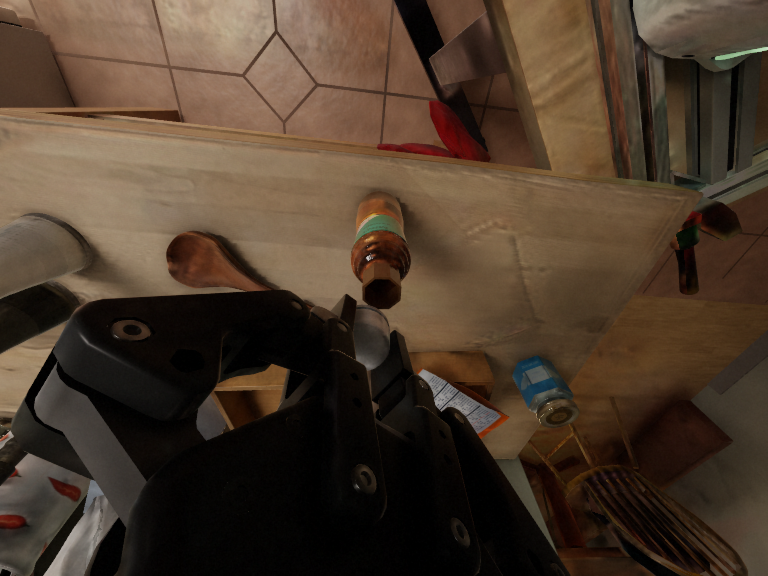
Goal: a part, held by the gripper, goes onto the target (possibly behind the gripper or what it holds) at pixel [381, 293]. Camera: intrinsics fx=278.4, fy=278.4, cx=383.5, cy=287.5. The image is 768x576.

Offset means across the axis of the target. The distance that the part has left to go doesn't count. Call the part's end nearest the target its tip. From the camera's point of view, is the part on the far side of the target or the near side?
The far side

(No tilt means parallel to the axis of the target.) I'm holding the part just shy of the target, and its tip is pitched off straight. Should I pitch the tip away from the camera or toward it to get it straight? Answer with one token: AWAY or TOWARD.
TOWARD

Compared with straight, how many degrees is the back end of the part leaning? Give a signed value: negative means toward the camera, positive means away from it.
-14°

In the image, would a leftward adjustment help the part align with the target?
No

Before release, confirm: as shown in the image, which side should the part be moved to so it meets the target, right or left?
Right

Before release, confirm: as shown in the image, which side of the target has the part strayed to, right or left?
Left
